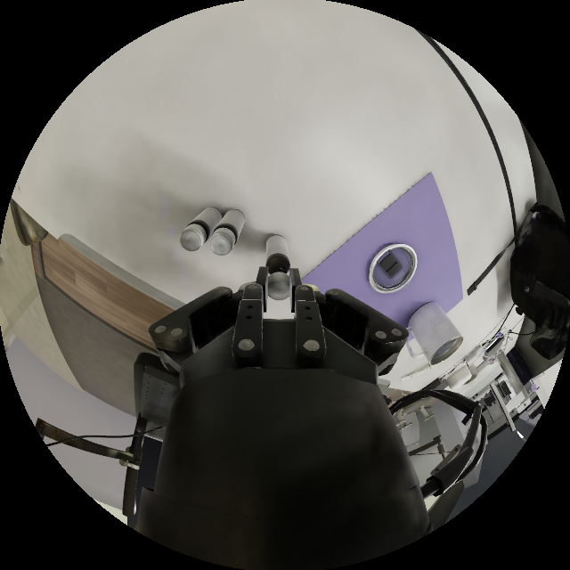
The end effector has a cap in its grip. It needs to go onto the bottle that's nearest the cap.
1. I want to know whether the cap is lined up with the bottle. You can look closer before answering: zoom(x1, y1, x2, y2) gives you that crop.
zoom(230, 230, 330, 330)
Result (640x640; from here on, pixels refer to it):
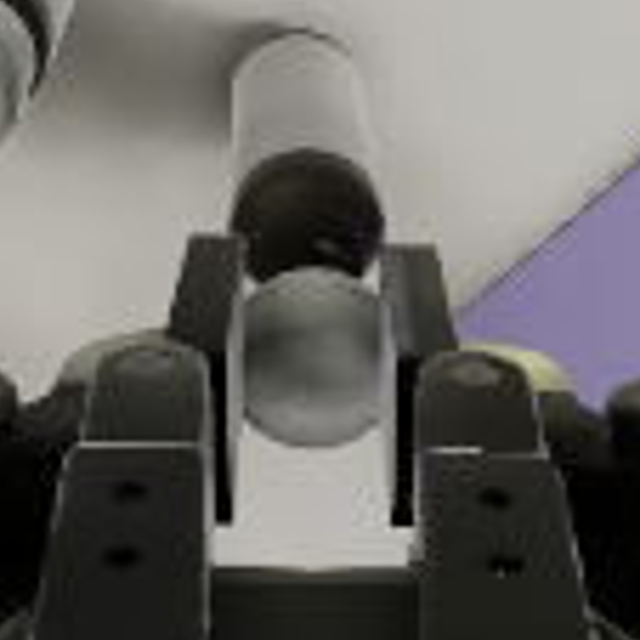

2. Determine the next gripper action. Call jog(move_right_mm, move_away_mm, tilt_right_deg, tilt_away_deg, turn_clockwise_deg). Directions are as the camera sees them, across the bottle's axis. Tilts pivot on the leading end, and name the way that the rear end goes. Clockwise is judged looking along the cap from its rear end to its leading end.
jog(0.1, -1.9, 3, -2, 0)
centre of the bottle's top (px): [309, 265]
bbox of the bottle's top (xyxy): [254, 217, 364, 311]
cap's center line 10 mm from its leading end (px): [313, 376]
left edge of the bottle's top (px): [254, 269]
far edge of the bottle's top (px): [313, 311]
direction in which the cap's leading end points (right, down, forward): [-0.01, -0.61, 0.79]
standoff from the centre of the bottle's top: 14.3 mm
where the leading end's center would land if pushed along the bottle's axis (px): [310, 276]
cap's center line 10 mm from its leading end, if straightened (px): [317, 373]
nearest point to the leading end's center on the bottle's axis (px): [313, 319]
